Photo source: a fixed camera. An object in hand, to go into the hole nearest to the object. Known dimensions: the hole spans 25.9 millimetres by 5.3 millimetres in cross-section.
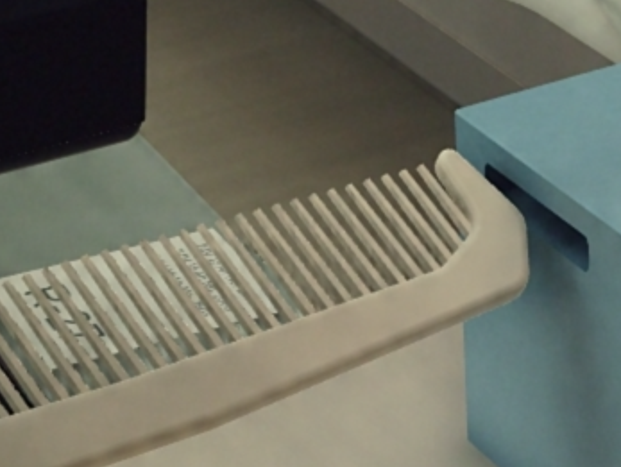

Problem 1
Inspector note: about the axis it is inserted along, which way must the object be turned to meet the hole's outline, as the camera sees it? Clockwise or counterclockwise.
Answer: counterclockwise

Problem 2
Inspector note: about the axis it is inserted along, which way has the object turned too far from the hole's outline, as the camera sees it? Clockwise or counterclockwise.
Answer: clockwise
